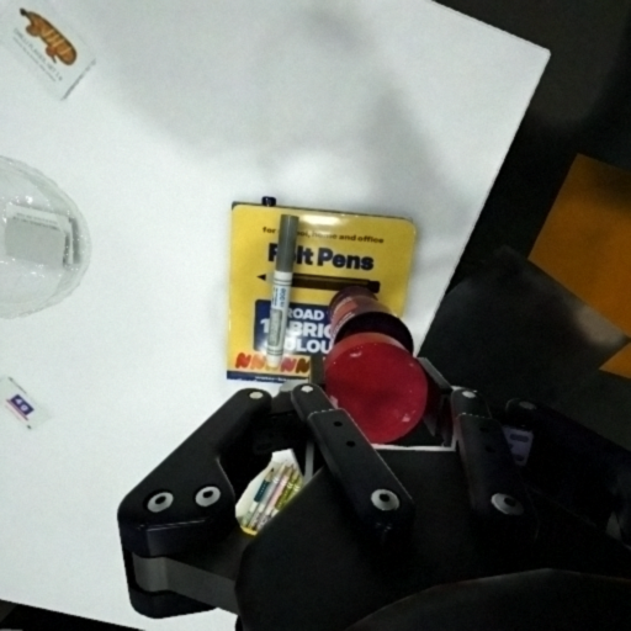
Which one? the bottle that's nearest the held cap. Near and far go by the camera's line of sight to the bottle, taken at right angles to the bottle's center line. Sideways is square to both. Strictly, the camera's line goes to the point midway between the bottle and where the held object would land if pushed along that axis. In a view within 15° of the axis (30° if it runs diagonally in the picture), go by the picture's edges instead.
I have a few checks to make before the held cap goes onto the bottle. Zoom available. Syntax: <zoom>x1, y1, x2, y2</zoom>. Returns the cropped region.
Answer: <zoom>270, 290, 440, 460</zoom>
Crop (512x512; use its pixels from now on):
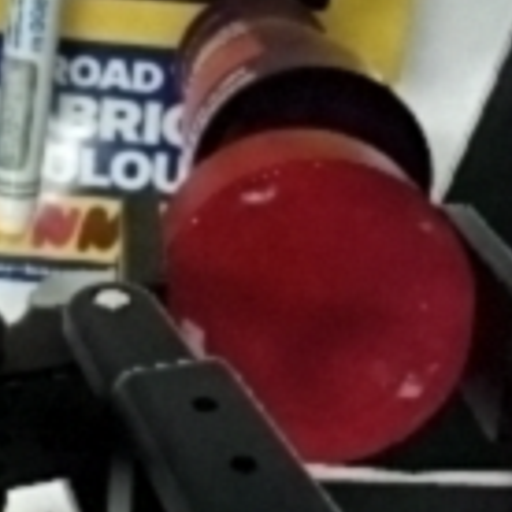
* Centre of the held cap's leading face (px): [293, 269]
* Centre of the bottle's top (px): [322, 205]
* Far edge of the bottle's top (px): [360, 297]
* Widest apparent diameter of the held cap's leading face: 292 px
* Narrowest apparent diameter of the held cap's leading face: 273 px
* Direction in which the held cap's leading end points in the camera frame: [0.00, -0.17, 0.99]
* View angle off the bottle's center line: 25°
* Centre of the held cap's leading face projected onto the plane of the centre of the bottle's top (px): [275, 218]
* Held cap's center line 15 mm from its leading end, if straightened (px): [310, 313]
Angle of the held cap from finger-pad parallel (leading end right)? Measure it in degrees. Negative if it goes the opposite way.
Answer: 1
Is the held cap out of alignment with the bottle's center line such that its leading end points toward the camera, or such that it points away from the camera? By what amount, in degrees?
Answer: Away, 5°
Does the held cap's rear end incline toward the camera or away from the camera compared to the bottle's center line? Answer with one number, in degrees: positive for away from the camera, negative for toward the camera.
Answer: -5
